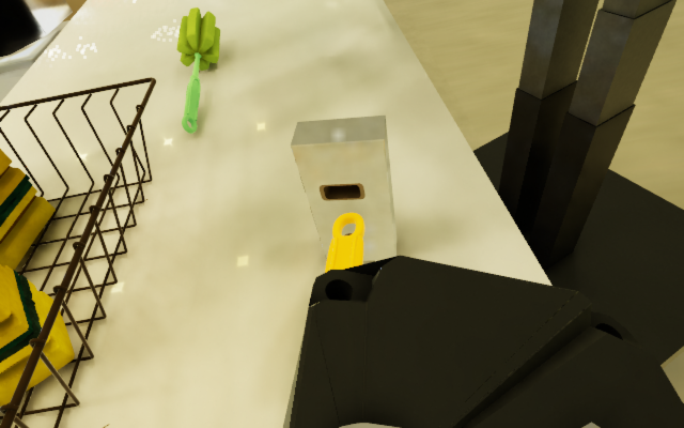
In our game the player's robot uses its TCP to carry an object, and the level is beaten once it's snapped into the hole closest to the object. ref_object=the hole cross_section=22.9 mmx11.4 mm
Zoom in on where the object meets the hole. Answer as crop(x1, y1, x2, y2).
crop(270, 160, 420, 310)
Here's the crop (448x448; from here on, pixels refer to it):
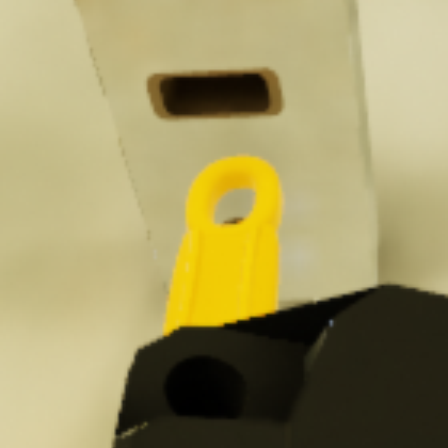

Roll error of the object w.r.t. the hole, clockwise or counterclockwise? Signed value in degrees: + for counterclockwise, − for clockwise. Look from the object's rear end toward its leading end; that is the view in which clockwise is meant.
+3.6

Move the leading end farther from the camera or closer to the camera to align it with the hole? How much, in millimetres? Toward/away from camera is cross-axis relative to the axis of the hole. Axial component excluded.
4.4 mm farther

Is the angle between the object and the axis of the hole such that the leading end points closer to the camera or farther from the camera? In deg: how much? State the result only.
6.5° farther

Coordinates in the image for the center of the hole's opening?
x=214, y=95

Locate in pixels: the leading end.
x=239, y=164

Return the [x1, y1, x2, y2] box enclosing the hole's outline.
[159, 73, 270, 115]

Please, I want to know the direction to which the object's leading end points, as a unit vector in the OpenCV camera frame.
[0.10, -0.66, 0.75]

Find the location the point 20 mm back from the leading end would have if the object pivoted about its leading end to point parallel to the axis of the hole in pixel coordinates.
x=230, y=245

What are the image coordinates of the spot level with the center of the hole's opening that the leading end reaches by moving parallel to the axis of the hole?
x=249, y=84
